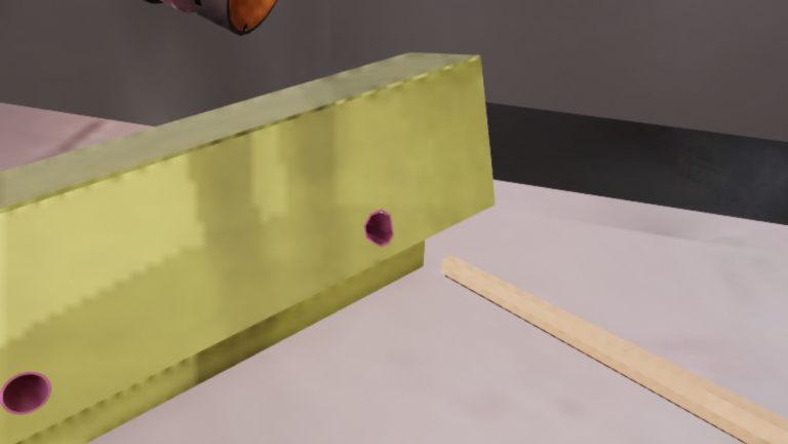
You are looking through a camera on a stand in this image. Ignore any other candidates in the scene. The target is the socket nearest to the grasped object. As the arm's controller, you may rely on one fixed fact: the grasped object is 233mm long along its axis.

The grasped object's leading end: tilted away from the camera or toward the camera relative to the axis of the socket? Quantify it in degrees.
2° toward

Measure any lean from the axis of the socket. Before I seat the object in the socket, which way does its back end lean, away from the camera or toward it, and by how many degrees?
Away from the camera, by 2 degrees.

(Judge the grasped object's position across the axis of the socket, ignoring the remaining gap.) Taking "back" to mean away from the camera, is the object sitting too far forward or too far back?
too far back

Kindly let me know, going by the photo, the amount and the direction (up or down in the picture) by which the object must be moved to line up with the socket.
Up, 1.8 mm

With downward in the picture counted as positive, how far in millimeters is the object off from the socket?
+1.8 mm

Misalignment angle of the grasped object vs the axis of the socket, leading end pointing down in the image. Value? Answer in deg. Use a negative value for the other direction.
-4

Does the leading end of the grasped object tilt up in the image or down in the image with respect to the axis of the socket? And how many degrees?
4° up
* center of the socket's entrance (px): (379, 229)
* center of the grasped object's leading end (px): (447, 267)
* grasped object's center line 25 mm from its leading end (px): (538, 314)
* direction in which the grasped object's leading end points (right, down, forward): [-0.60, -0.30, 0.74]
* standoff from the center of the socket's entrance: 20.4 mm
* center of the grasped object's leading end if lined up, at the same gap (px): (436, 253)
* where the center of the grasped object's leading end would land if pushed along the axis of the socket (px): (390, 242)
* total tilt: 4°
